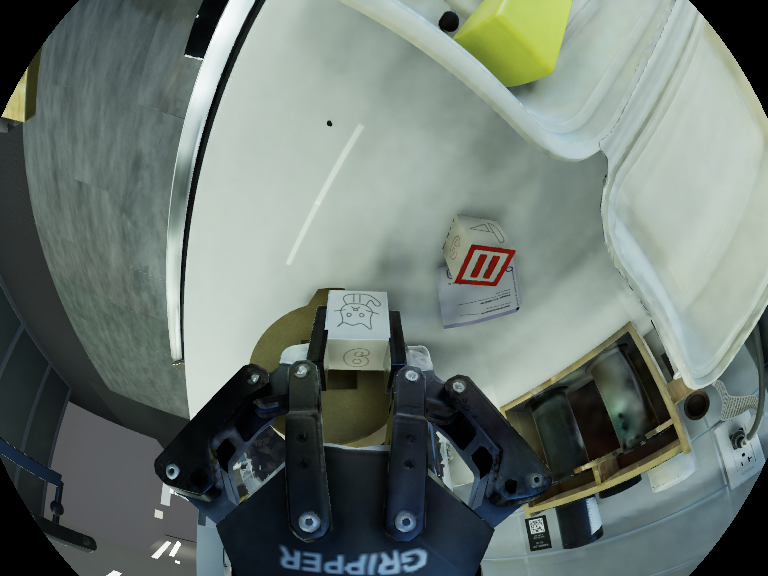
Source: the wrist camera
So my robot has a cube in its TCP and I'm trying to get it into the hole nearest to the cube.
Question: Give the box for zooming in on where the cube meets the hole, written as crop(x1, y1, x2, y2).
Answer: crop(240, 250, 470, 480)
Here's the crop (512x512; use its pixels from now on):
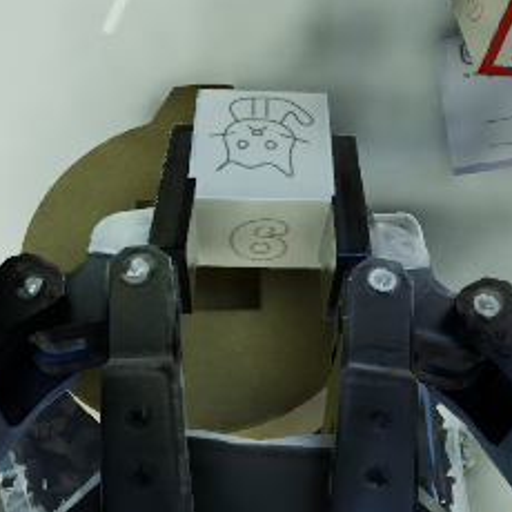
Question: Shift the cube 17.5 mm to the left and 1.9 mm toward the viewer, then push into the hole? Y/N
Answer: No. Tilt the cube's tail end 3° to the left, pivoting on its leading end. Then make that move, and push it straight in.
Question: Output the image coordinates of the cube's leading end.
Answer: (258, 215)
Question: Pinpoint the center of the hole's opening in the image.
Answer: (194, 252)
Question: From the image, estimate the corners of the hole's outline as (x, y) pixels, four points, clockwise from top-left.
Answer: (136, 200), (257, 197), (261, 309), (126, 311)
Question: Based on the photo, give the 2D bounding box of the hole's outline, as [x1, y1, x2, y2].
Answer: [126, 197, 261, 311]
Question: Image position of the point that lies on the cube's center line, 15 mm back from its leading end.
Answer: (259, 180)
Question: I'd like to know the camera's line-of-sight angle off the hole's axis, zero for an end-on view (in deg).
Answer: 30
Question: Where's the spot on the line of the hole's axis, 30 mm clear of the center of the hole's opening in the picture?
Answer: (178, 185)
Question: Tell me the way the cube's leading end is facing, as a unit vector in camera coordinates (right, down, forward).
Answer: [-0.10, 0.69, 0.72]
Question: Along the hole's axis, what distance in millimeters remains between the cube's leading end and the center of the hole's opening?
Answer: 10.6 mm
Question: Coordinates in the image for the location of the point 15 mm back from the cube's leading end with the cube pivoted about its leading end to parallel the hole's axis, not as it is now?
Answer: (255, 179)
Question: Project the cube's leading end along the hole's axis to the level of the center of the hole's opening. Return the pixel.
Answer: (259, 236)
